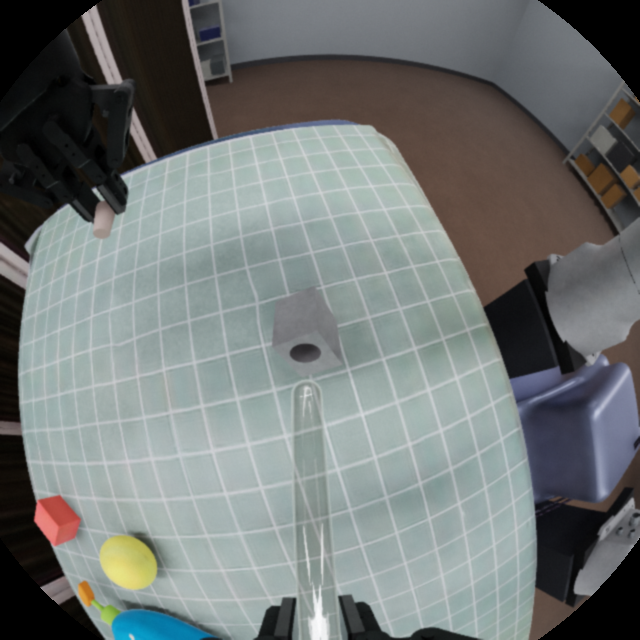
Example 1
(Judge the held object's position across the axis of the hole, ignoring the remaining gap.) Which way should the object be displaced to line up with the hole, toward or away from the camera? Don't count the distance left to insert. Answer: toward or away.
toward
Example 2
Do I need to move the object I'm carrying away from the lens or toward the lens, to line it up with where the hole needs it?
I need to move it toward the lens.
